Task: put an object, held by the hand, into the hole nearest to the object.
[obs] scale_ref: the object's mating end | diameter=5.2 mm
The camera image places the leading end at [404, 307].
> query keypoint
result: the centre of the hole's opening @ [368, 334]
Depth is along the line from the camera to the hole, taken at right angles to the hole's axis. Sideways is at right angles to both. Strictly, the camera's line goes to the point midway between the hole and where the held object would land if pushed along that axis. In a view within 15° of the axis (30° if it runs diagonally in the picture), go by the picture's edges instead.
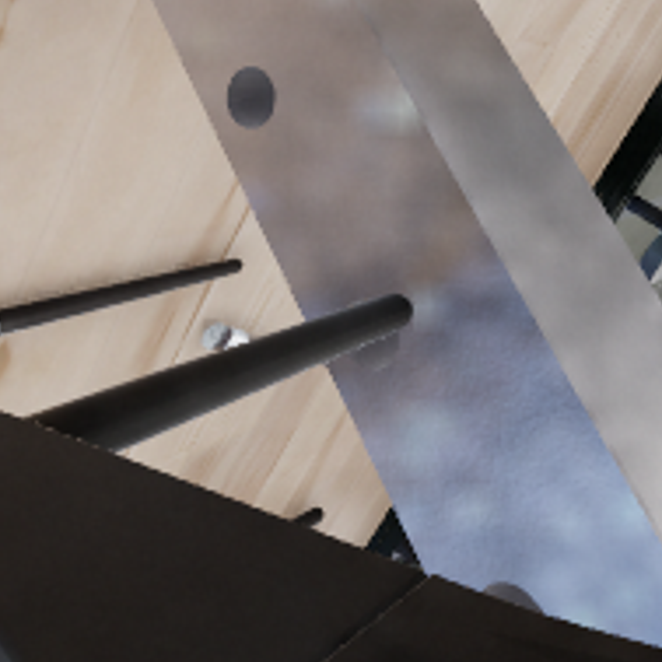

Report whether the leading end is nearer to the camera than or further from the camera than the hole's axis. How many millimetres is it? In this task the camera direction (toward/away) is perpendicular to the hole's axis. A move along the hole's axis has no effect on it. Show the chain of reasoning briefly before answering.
Leading end at [404, 307], hole at [368, 334]
Gap along the axis ≈ 3.0 mm
Pushed straight in, it lands at [415, 303]
Its miss has a component of 54.3 px nearer to the camera
Scale that way ≈ 5.87 px/mm
Offset = 54.3 / 5.87 = 9.3 mm
Final answer: nearer, 9.3 mm
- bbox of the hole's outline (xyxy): [339, 299, 398, 369]
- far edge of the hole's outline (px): [342, 344]
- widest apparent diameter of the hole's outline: 73 px
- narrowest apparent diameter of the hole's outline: 57 px
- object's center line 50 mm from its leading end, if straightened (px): [143, 398]
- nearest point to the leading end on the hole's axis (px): [357, 338]
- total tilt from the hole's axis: 1 degree
